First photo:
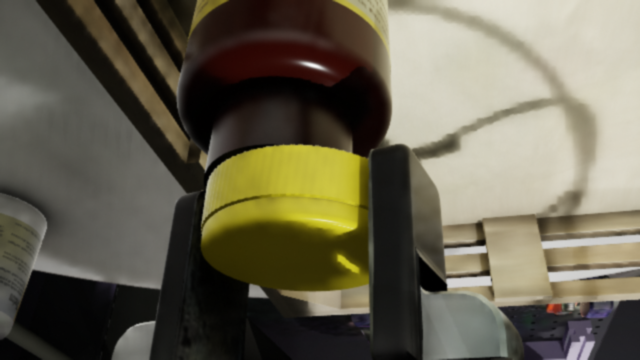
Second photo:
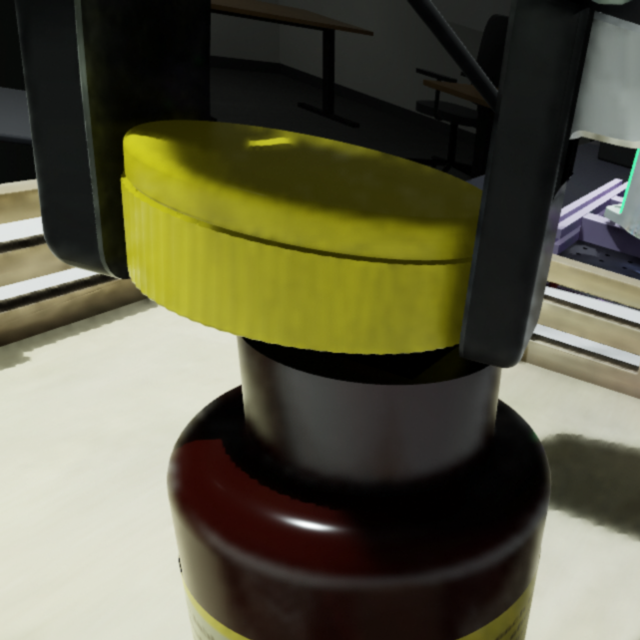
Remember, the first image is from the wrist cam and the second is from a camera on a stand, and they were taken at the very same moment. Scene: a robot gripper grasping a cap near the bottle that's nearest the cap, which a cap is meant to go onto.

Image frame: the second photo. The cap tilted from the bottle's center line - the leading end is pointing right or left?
Left
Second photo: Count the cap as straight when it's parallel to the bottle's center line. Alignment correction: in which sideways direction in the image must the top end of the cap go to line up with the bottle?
Left
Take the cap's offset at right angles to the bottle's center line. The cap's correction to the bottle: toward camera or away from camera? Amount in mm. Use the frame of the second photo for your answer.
Toward camera, 2 mm.
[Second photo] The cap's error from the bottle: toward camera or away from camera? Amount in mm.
Away from camera, 2 mm.
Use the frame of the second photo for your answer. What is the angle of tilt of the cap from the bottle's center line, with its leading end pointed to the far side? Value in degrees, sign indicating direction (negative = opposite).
-3
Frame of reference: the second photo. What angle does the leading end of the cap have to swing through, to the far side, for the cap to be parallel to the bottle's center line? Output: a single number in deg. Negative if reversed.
+3
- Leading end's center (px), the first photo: (304, 196)
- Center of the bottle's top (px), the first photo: (278, 189)
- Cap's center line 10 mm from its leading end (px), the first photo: (301, 240)
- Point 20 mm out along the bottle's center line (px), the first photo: (270, 274)
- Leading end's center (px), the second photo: (326, 288)
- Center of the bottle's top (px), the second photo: (378, 324)
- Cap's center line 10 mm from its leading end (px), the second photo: (329, 206)
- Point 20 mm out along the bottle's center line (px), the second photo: (381, 159)
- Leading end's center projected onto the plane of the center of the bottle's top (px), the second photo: (326, 313)
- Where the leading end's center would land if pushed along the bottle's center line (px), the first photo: (305, 183)
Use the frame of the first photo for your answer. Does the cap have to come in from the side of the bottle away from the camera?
No
